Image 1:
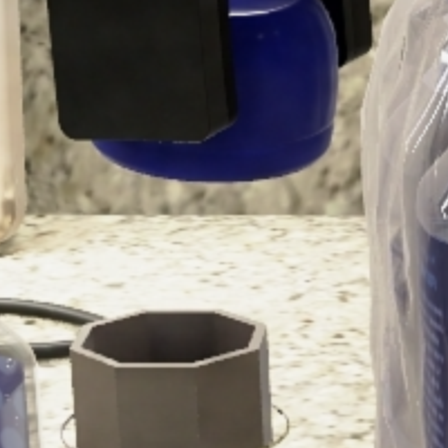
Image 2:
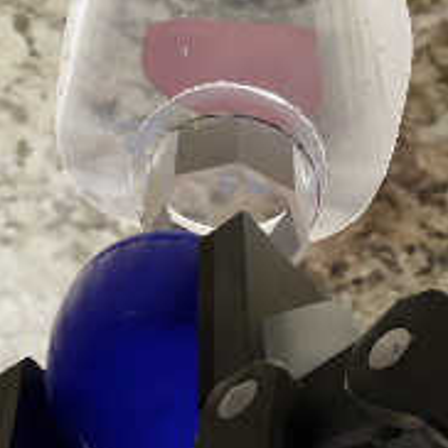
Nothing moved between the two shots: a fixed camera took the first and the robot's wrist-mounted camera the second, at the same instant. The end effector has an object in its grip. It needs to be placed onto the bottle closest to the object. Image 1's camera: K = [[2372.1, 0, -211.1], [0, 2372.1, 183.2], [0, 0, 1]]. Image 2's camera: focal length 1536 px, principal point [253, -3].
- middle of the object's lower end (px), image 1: [208, 145]
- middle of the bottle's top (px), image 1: [168, 336]
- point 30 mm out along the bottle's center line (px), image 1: [154, 116]
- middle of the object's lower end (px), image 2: [172, 325]
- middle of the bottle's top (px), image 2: [225, 236]
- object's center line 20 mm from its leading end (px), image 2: [157, 400]
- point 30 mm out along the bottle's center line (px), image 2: [221, 350]
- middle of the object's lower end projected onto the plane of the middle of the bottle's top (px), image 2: [180, 233]
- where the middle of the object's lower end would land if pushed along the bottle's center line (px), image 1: [219, 329]

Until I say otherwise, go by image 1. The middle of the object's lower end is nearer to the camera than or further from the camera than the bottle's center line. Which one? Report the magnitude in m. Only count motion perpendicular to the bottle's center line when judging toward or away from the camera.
further, 0.0021 m

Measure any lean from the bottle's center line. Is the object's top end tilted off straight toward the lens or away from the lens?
Toward the lens, 5 degrees.

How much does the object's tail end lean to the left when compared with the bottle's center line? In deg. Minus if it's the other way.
-5

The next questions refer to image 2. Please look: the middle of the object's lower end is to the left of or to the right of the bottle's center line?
left
